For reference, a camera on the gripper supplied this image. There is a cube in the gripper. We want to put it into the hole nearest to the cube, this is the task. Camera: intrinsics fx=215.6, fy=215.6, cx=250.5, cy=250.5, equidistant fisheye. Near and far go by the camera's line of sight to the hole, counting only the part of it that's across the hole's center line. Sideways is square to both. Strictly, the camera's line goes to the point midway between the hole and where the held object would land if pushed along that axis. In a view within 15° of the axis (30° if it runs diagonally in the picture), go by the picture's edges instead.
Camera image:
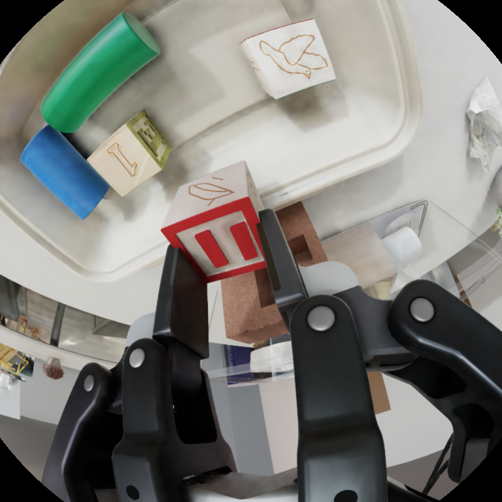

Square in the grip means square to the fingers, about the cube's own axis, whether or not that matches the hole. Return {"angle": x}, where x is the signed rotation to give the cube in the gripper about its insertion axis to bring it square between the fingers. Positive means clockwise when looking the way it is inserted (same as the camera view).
{"angle": -5}

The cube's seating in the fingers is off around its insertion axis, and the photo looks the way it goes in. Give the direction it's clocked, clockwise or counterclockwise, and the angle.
clockwise, 5°

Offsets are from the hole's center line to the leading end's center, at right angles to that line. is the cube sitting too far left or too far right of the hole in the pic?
too far left

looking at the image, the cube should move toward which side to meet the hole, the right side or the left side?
the right side

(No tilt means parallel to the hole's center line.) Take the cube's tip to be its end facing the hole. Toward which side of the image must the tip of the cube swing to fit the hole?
Right

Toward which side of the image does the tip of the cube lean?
Left

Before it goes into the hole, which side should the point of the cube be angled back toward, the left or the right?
It should be angled back toward the right.

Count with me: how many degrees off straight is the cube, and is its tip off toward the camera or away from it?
5 degrees, toward the camera.
